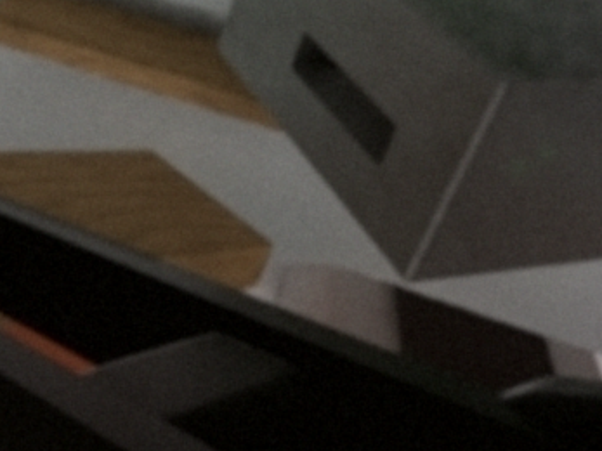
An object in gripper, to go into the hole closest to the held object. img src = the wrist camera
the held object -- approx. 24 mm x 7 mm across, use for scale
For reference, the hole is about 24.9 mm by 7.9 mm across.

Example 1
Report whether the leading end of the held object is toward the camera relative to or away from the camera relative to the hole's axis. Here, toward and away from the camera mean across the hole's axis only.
Toward
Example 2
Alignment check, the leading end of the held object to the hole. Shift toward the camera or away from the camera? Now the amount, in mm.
Away, 5.4 mm
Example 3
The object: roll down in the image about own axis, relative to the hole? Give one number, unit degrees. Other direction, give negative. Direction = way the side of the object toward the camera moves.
-10
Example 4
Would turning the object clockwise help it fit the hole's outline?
Yes.
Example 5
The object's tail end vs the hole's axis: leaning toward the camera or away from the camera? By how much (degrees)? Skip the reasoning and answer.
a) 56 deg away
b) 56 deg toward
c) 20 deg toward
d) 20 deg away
c
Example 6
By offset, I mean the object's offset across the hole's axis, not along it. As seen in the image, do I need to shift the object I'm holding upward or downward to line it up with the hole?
upward
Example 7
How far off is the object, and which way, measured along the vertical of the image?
15.8 mm toward the bottom
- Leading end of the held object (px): [201, 214]
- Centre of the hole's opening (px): [339, 94]
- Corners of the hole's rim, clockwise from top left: [304, 29], [398, 126], [379, 168], [290, 67]
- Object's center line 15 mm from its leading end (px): [125, 219]
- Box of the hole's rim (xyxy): [290, 29, 398, 168]
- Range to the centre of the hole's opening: 15.9 cm
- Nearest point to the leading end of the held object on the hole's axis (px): [170, 102]
